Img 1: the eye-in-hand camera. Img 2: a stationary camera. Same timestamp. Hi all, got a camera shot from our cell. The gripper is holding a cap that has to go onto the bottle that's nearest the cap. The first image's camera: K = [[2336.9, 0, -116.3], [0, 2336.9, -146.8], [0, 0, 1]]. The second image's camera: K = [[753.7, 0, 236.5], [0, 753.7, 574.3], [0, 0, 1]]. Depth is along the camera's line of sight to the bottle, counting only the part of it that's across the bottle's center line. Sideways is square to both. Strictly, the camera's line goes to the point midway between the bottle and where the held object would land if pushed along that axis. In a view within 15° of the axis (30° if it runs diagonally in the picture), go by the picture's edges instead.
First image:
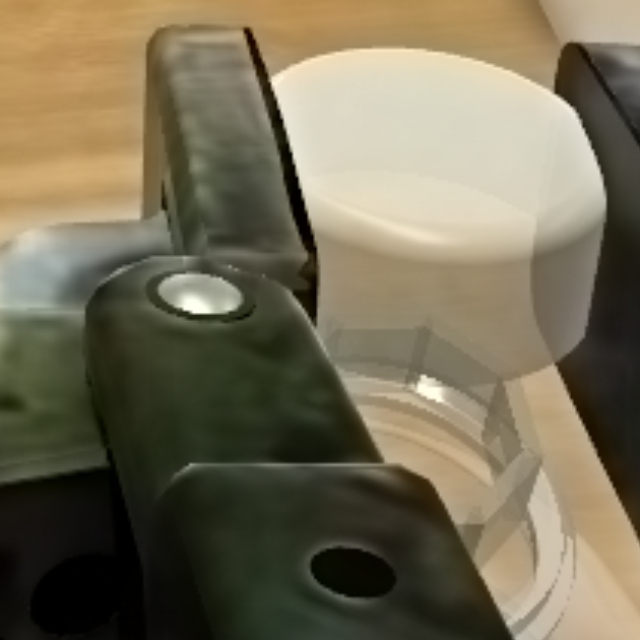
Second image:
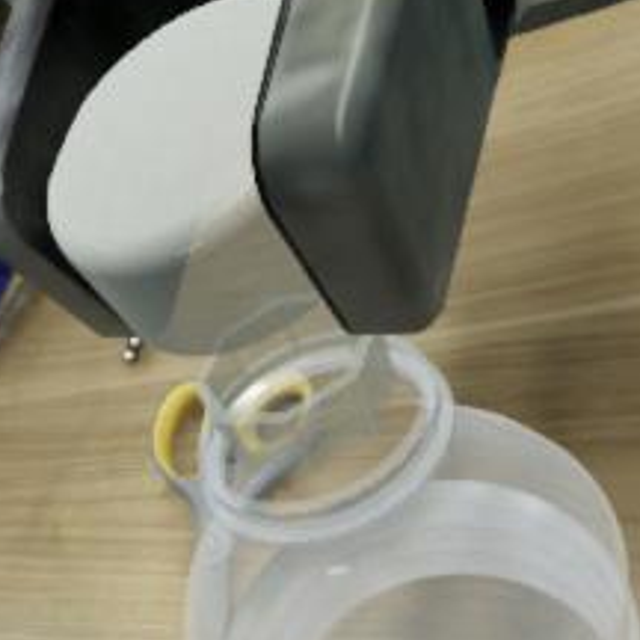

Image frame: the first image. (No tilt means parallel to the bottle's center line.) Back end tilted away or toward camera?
away
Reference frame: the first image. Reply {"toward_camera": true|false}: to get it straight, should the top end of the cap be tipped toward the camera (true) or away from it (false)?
{"toward_camera": true}
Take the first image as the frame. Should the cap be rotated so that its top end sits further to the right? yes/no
yes
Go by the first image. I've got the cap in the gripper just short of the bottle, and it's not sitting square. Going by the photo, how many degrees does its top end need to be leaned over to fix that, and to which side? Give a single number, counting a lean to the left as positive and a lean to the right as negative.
-5°
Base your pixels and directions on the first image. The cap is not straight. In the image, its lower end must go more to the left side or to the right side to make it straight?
left
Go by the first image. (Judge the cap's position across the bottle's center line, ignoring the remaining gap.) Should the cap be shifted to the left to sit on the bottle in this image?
No
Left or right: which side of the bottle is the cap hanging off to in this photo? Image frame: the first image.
left
